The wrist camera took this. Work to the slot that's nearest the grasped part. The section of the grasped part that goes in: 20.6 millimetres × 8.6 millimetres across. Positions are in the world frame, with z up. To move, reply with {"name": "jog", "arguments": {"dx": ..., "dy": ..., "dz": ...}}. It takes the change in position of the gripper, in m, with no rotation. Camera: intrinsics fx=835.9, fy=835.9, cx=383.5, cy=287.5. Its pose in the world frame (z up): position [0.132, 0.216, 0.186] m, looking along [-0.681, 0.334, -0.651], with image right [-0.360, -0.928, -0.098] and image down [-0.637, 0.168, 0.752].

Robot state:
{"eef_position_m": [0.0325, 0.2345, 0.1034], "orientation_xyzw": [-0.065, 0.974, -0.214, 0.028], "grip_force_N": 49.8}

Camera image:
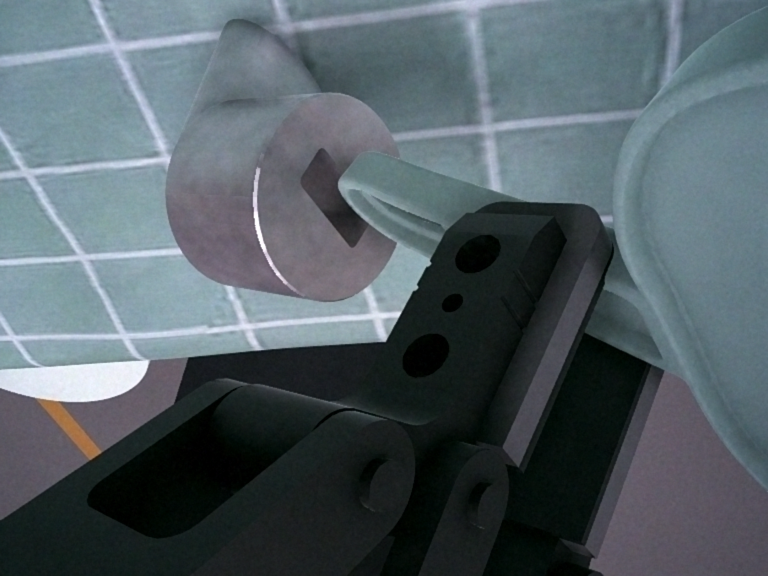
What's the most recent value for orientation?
[-0.065, 0.974, -0.214, 0.028]
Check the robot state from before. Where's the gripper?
[0.0325, 0.2345, 0.1034]
